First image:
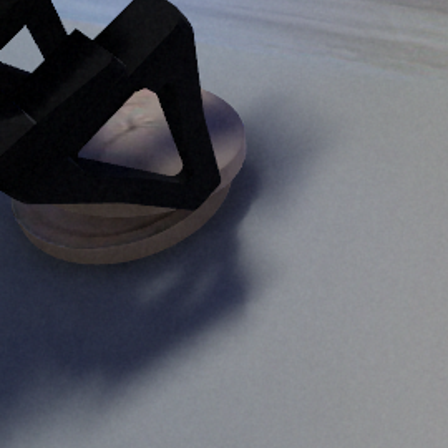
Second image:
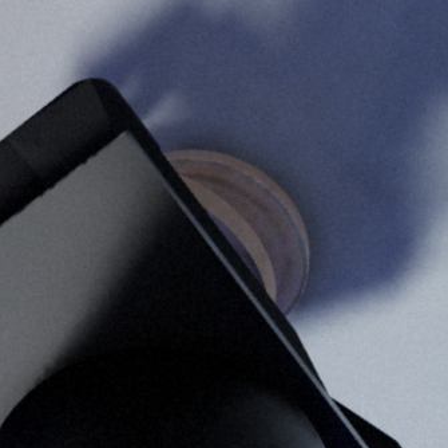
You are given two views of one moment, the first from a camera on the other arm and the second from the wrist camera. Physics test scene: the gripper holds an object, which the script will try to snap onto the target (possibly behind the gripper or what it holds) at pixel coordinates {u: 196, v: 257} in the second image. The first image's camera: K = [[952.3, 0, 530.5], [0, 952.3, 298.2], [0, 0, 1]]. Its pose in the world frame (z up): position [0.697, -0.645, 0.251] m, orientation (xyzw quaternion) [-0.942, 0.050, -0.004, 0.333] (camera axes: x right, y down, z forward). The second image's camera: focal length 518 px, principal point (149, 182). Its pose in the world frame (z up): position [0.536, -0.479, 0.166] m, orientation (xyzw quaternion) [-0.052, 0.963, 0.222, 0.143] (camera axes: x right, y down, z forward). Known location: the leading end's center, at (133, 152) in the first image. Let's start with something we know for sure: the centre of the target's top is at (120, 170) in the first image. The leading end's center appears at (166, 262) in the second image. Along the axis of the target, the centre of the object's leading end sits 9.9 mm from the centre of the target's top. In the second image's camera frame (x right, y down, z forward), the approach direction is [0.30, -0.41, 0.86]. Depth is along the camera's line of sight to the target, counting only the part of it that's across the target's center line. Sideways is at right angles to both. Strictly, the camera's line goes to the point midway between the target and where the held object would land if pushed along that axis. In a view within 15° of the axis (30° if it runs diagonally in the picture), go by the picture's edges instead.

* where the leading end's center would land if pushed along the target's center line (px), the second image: (173, 248)
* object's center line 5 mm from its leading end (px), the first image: (131, 140)
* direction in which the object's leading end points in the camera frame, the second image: [0.46, -0.51, 0.73]

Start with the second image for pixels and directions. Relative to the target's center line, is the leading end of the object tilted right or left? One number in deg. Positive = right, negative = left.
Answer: 7

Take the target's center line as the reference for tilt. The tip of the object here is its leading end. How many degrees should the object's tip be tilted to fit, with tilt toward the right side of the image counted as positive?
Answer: -7°
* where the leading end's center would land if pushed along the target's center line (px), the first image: (142, 172)
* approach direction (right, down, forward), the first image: [0.03, 0.63, 0.78]
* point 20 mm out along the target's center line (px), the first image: (99, 129)

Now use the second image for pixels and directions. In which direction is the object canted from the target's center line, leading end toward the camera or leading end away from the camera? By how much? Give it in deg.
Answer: 11 degrees toward

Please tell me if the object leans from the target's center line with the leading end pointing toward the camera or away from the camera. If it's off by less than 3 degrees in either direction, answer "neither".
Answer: toward
